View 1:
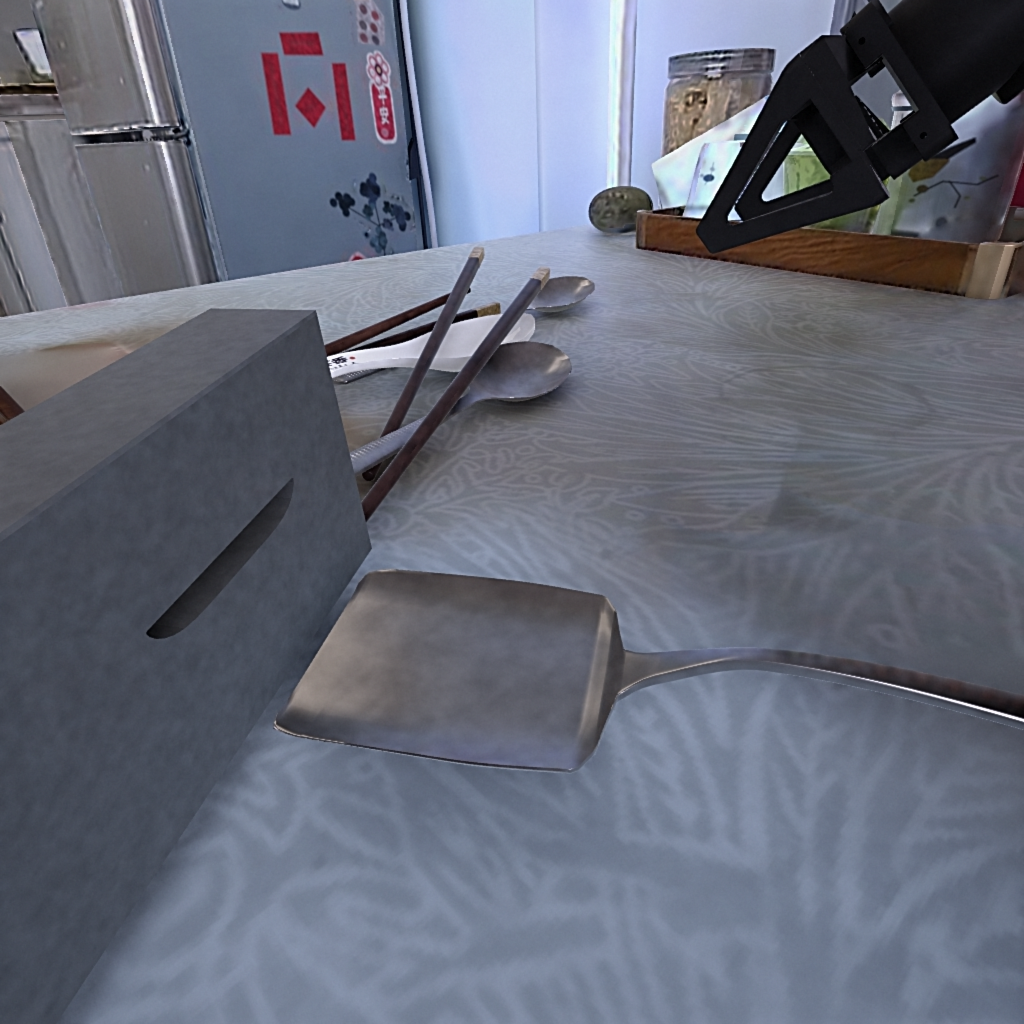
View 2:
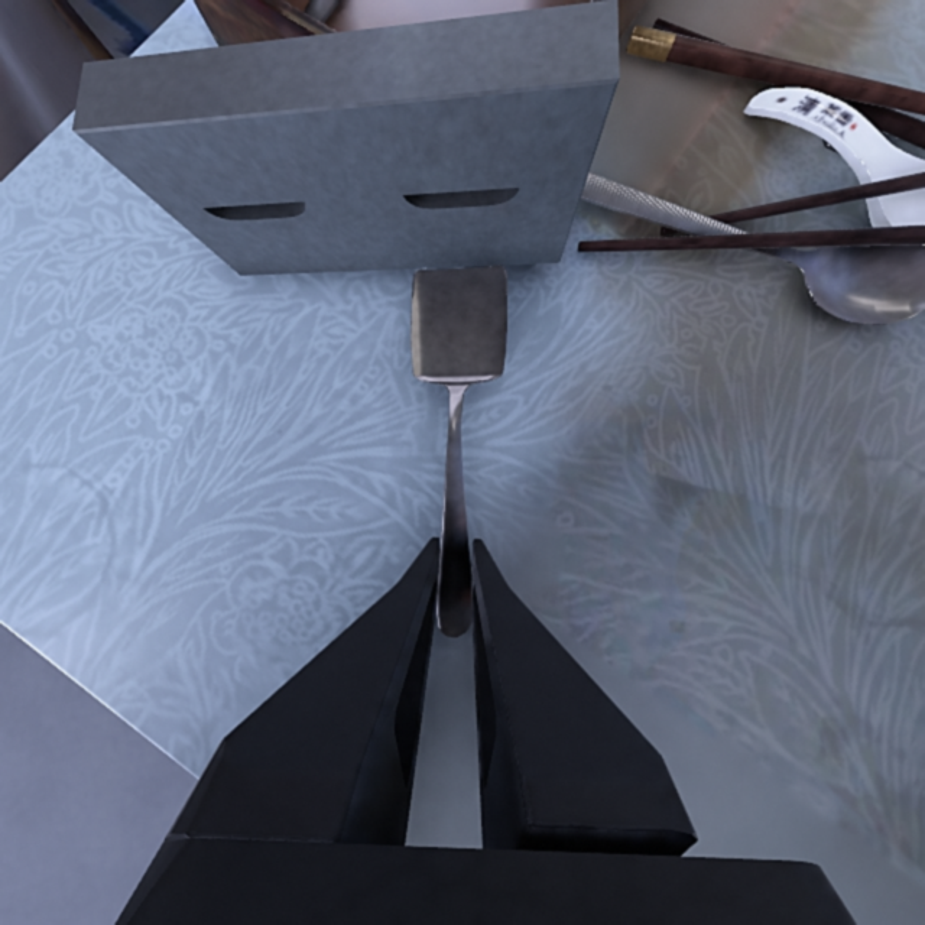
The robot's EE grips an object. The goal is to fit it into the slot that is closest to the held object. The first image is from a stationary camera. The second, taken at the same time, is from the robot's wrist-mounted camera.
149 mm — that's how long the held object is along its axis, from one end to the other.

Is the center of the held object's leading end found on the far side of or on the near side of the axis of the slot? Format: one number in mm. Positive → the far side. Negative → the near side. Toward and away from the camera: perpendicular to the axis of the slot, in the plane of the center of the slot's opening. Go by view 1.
10.6
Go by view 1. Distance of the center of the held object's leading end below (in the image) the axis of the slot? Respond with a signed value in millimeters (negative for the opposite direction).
12.4
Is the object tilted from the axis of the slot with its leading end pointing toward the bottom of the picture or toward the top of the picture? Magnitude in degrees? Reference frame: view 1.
down, 1 degree
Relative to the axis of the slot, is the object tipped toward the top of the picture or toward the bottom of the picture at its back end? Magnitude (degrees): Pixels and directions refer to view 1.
up, 1 degree
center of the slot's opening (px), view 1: [235, 556]
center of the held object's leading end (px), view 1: [323, 643]
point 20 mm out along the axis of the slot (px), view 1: [344, 569]
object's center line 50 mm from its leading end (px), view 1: [612, 677]
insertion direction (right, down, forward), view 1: [-0.97, -0.09, 0.24]
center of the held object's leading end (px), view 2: [459, 268]
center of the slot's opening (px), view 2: [460, 199]
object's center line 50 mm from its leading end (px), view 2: [458, 383]
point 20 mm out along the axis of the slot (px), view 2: [459, 250]
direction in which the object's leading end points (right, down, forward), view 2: [0.01, -0.99, 0.10]
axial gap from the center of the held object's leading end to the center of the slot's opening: 13.0 mm
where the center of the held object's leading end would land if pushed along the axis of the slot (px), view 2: [460, 239]
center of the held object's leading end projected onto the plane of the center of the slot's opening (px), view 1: [257, 633]
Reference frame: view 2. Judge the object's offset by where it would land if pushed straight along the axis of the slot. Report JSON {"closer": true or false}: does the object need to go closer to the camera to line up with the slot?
{"closer": true}
